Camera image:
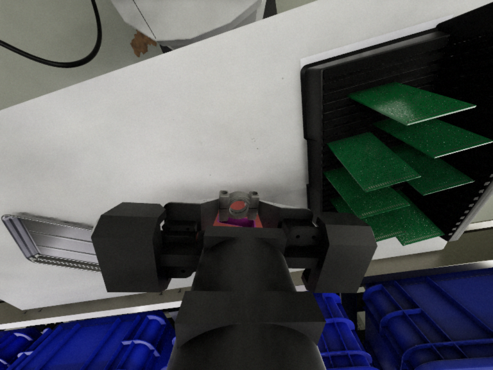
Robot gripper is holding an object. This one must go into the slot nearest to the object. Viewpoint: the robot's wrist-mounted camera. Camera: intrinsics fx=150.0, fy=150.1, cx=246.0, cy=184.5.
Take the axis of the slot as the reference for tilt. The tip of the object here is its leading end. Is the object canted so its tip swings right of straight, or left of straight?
Right
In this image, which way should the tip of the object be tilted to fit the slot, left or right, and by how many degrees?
Left, 9.1 degrees
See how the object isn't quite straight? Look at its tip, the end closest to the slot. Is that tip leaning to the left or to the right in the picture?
Right
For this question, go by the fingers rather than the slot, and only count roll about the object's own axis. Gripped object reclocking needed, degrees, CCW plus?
-6.7°
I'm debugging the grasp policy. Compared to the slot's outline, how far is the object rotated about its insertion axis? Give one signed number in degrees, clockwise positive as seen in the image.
-7.7°
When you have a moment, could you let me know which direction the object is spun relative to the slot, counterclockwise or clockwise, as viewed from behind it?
Counterclockwise
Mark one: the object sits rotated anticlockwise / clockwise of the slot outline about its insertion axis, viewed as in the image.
anticlockwise
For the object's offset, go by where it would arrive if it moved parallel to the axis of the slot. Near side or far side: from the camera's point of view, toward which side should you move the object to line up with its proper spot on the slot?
Far side
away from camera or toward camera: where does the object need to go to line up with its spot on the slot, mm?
away from camera, 17.0 mm
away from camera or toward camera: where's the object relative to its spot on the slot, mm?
toward camera, 17.0 mm
